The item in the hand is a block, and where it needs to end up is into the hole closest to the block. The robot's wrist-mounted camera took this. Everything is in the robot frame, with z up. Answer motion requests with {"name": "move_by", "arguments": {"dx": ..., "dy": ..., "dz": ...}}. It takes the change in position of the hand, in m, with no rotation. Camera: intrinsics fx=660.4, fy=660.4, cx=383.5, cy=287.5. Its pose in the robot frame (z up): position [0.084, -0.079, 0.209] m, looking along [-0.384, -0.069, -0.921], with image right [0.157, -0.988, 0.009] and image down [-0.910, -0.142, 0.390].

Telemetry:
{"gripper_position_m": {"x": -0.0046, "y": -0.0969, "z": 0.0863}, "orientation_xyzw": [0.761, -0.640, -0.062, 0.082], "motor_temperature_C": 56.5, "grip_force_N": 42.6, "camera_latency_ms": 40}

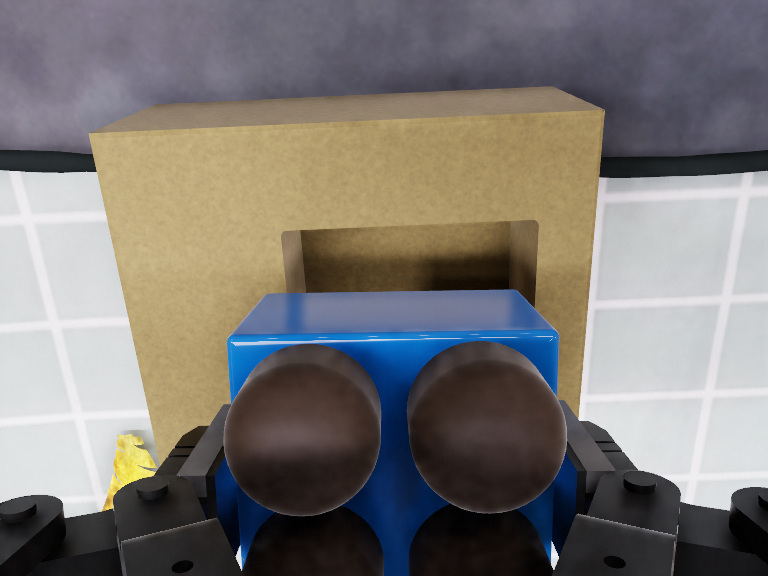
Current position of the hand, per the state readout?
{"x": -0.0046, "y": -0.0969, "z": 0.0863}

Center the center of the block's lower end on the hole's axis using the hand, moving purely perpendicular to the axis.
{"name": "move_by", "arguments": {"dx": 0.0122, "dy": -0.0037, "dz": 0.0000}}

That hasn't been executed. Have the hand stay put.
{"name": "move_by", "arguments": {"dx": 0.0000, "dy": 0.0000, "dz": 0.0000}}
